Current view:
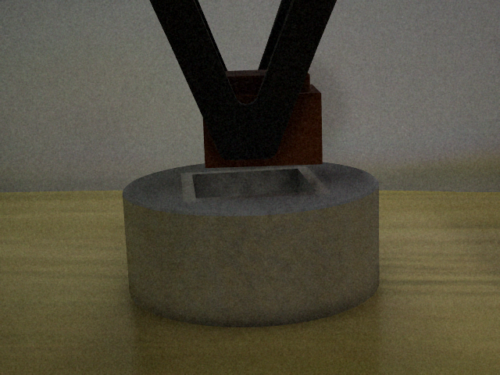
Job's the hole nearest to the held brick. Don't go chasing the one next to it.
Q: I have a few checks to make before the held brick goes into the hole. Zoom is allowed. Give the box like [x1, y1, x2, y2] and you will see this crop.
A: [150, 10, 410, 270]
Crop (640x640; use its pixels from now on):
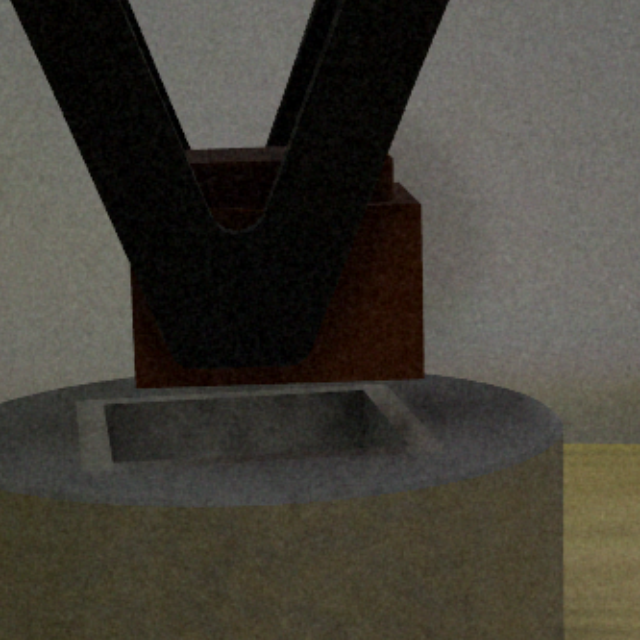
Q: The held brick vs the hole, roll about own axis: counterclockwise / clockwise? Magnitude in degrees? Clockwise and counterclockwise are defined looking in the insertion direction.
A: clockwise, 6°
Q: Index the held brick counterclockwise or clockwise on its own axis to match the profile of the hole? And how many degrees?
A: counterclockwise, 6°
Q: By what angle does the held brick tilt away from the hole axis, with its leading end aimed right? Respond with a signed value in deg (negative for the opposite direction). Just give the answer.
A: 0
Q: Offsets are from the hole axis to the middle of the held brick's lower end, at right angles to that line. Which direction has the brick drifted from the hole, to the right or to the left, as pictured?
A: It has drifted to the right.
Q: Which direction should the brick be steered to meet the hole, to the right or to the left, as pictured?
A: It should be steered to the left.
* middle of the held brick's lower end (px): (277, 360)
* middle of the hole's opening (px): (247, 423)
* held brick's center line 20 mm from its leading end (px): (272, 189)
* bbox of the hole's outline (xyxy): [103, 389, 409, 462]
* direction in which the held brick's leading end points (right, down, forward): [0.03, 0.98, 0.20]
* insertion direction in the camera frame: [0.04, 0.98, 0.21]
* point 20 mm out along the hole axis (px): (240, 253)
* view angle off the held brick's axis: 81°
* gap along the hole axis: 7.0 mm
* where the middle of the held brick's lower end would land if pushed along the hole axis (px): (279, 418)
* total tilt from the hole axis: 1°
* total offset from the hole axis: 4.4 mm
